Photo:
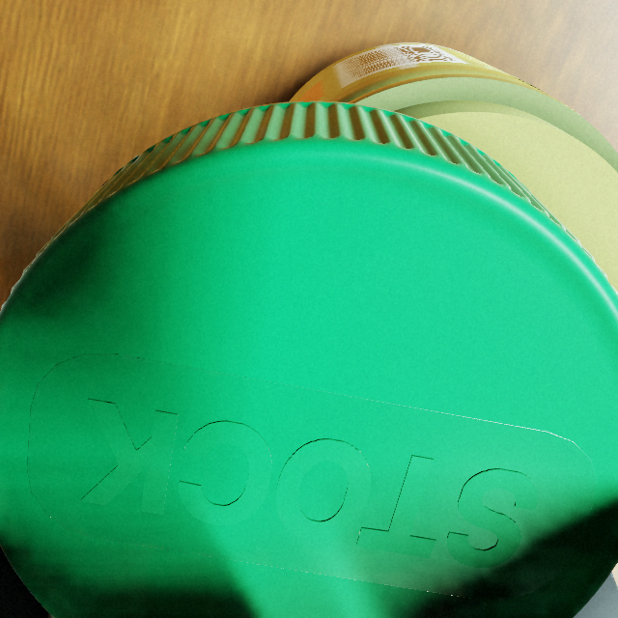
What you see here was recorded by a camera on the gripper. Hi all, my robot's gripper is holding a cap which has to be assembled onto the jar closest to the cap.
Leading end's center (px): (312, 385)
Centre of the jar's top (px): (454, 316)
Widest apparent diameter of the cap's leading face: 558 px
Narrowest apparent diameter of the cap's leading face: 492 px
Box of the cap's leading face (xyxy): [33, 101, 591, 594]
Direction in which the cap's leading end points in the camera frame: [0.00, -0.39, 0.92]
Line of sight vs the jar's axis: 28 degrees
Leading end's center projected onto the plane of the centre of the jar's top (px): (311, 313)
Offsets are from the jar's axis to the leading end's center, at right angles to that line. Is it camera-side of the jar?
Yes.
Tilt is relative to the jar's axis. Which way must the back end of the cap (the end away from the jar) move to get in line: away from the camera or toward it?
Away from the camera
